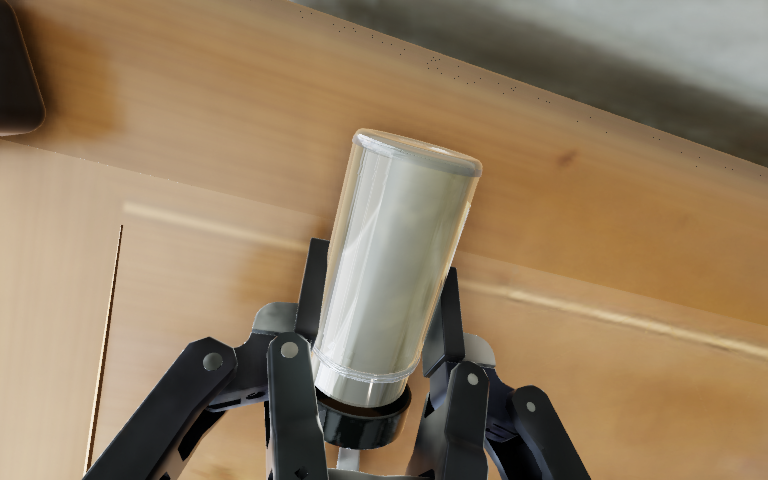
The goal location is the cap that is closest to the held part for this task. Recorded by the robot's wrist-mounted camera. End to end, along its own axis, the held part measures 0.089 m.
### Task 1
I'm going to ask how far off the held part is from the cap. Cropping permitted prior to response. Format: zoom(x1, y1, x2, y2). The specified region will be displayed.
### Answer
zoom(110, 40, 550, 480)
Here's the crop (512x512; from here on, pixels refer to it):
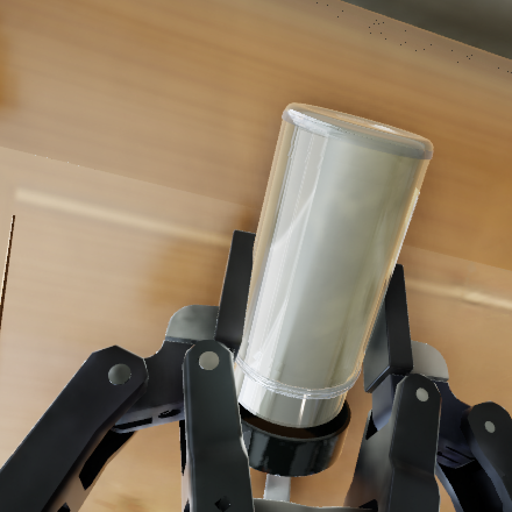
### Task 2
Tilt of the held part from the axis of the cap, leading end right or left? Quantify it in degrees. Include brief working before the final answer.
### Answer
Leading end at (287, 383)
50 mm back along its center line: (325, 248)
If it were straight, that would be at (321, 241)
The difference has a component of 5.0 px right
At about 3.23 px/mm, that's 5.0 / 3.23 = 1.5 mm
Its tail end leans asin(1.5 / 50) = 2° that way, so its leading end points left
So: Left, 2°
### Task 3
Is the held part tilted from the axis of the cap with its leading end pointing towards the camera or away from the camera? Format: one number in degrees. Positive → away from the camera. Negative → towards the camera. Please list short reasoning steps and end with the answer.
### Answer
If it were straight, the held part would be seen about 61° from end-on
It's seen about 54° from end-on
Its tail end leans 61 - 54 = 7° towards the camera, so its leading end points away from the camera
So: 7
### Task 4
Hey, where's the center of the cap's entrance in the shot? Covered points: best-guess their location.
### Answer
(286, 397)
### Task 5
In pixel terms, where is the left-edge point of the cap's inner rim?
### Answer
(225, 382)
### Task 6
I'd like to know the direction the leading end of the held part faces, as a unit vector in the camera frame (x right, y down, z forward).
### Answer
[-0.25, 0.92, 0.30]
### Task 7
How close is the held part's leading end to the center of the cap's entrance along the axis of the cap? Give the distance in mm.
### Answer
4.7 mm
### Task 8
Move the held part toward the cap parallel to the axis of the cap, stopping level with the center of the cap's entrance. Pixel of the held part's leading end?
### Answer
(284, 396)
